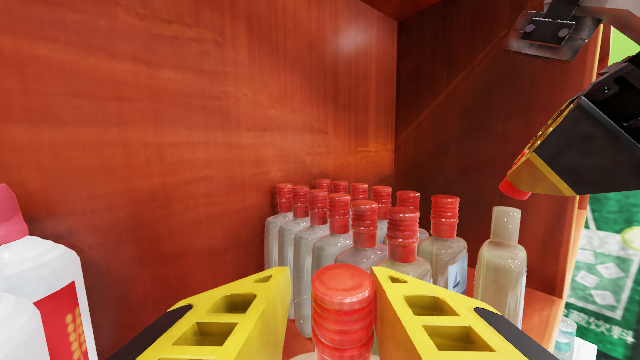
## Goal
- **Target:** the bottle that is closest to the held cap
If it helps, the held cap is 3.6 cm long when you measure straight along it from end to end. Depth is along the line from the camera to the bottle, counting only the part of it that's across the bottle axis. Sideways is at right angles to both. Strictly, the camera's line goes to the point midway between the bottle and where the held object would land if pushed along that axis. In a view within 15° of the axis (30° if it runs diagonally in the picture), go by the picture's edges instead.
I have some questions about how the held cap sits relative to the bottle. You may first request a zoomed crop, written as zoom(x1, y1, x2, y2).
zoom(450, 140, 550, 240)
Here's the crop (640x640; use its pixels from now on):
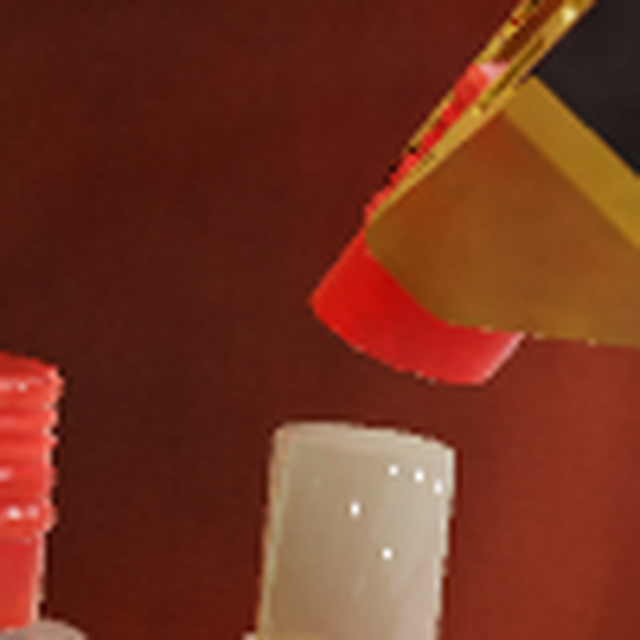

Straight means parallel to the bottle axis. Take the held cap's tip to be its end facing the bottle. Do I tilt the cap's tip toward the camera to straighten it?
Yes.

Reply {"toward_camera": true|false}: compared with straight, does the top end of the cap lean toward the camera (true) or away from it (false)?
{"toward_camera": true}

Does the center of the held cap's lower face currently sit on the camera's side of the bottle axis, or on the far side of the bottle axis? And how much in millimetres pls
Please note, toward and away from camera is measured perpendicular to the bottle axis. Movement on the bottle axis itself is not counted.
Unclear from this view: somewhere between 4 mm to the camera's side and 13 mm to the far side. I'd look again from closer, or from another side.

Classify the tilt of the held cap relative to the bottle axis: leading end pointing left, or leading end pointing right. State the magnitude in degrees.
left, 23.8°

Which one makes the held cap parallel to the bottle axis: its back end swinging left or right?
left
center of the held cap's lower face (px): (396, 337)
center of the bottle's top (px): (362, 441)
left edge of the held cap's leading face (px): (309, 302)
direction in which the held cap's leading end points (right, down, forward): [-0.14, 0.82, 0.55]
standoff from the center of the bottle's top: 13 mm
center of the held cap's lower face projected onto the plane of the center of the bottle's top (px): (387, 428)
